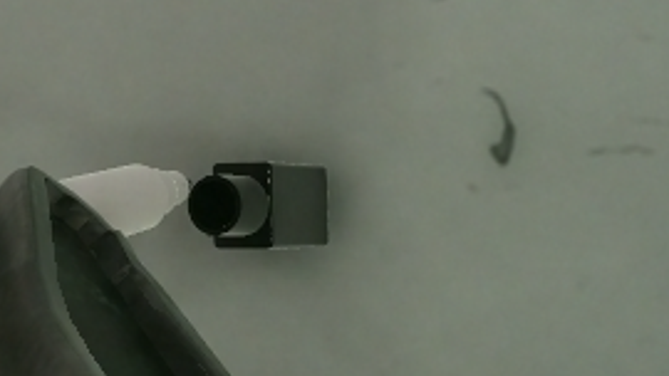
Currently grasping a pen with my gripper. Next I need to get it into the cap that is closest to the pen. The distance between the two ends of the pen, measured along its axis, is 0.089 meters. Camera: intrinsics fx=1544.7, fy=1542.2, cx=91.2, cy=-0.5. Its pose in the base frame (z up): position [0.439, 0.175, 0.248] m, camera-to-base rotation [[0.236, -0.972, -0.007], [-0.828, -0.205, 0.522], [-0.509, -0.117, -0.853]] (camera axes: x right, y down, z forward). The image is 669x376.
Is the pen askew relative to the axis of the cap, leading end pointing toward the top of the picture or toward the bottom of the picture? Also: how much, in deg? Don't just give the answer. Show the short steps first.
Leading end at (187, 184)
20 mm back along its center line: (132, 198)
If it were straight, that would be at (120, 181)
The difference has a component of 16.5 px toward the bottom of the picture
At about 7.34 px/mm, that's 16.5 / 7.34 = 2.2 mm
Its tail end leans asin(2.2 / 20) = 6° that way, so its leading end points toward the top of the picture
=> Up, 6°
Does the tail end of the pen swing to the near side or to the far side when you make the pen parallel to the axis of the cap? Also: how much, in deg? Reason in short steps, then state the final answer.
Leading end at (187, 184)
20 mm back along its center line: (132, 198)
If it were straight, that would be at (120, 181)
The difference has a component of 11.7 px to the near side
At about 6.36 px/mm, that's 11.7 / 6.36 = 1.8 mm
Its tail end leans asin(1.8 / 20) = 5° that way, so its leading end points to the far side
=> Far side, 5°
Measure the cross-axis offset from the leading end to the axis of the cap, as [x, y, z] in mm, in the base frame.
[-3.0, -0.9, 0.0]
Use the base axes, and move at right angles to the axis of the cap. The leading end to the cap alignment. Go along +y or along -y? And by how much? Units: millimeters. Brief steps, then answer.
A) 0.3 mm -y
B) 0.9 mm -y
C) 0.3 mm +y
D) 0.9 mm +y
Move toward the bottom of the picture ≈ 3.1 mm, along [-0.97, -0.25, 0.00]
Move to the far side ≈ -0.1 mm, along [-0.25, 0.97, 0.00]
y: 3.1 × -0.25 + -0.1 × 0.97 = -0.9 mm
=> B
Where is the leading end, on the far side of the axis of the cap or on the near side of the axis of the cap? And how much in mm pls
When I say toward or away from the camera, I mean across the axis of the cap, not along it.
Far side, 0.1 mm
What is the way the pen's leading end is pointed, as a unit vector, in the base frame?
[0.09, 0.12, -0.99]
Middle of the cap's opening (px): (213, 205)
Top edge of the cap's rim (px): (214, 180)
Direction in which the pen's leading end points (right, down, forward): [0.43, 0.01, 0.90]
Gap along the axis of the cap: 8.8 mm
